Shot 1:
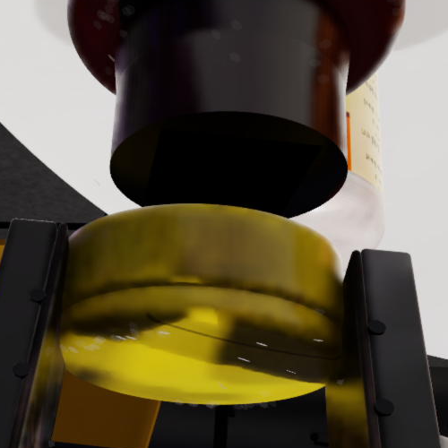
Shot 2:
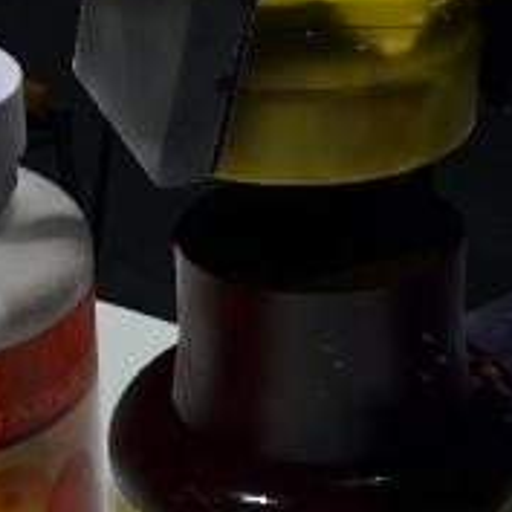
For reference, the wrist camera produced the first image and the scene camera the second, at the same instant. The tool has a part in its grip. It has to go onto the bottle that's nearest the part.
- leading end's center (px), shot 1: (198,268)
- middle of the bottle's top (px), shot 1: (226,175)
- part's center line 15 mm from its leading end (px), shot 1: (194,368)
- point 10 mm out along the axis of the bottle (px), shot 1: (223,240)
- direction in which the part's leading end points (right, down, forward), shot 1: [0.09, -0.91, 0.41]
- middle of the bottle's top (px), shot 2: (320,228)
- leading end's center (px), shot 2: (301,111)
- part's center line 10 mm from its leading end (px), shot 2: (301,29)
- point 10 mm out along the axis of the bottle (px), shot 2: (319,147)
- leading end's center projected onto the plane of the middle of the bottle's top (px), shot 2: (303,196)
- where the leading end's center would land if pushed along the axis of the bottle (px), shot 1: (201,201)

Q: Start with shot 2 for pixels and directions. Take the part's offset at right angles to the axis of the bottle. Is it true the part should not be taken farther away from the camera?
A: Yes

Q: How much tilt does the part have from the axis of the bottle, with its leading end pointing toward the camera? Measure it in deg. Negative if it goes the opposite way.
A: -1.1

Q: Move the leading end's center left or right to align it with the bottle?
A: right

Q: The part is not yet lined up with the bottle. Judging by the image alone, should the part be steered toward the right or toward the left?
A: Toward the right

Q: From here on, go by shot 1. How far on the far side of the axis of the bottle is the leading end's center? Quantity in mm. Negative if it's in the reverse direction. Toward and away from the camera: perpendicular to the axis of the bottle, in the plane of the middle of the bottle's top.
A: +8

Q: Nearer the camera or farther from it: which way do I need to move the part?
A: Nearer the camera.
